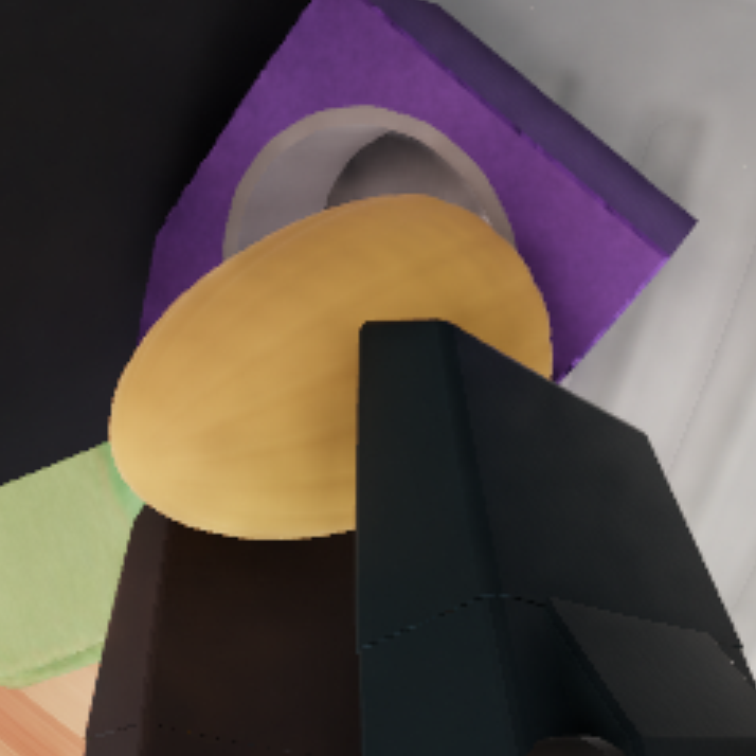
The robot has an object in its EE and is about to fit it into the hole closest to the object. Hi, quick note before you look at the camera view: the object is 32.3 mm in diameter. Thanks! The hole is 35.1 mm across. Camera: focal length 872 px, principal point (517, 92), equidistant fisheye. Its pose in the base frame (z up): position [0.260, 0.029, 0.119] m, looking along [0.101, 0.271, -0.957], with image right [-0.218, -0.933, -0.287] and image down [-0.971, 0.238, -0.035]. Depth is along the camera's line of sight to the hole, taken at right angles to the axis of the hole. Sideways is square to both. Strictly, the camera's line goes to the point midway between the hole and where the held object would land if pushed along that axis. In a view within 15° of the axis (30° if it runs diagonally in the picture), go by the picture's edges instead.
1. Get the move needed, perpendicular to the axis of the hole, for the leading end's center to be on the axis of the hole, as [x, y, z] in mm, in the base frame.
[8.0, 7.4, 0.0]
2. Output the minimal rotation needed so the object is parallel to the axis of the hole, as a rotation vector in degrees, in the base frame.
[4, -2, 0]
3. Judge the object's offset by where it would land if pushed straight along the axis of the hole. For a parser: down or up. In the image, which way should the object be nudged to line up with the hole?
up
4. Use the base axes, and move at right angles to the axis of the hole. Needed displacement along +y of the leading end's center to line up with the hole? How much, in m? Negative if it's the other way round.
0.0074
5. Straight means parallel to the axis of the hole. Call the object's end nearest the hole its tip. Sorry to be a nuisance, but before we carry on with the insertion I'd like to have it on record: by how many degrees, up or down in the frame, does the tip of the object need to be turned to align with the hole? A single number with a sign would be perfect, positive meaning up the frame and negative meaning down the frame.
+3°
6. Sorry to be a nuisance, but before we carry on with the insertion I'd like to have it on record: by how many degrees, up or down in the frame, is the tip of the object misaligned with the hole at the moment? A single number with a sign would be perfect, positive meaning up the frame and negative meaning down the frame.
-3°
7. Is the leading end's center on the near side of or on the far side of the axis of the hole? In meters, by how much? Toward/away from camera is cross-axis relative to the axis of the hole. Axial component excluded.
near side, 0.0055 m
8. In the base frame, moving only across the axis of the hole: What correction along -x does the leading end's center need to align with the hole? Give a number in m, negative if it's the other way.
-0.0080
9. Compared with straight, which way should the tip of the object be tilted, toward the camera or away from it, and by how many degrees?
Away from the camera, 4°
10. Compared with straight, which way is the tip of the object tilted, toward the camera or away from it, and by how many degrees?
Toward the camera, 4°
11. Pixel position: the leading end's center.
(414, 339)
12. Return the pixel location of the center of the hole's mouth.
(359, 273)
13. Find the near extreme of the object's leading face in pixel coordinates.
(539, 285)
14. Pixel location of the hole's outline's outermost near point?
(485, 213)
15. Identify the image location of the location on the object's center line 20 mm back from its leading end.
(311, 383)
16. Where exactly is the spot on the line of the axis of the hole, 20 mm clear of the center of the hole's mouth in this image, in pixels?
(267, 303)
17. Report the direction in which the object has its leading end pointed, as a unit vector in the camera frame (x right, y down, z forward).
[0.36, 0.05, 0.93]
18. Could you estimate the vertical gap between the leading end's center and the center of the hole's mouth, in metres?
0.0048 m
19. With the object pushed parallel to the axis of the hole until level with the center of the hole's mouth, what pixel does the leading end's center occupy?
(430, 329)
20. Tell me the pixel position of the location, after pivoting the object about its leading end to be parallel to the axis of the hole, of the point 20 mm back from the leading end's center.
(326, 388)
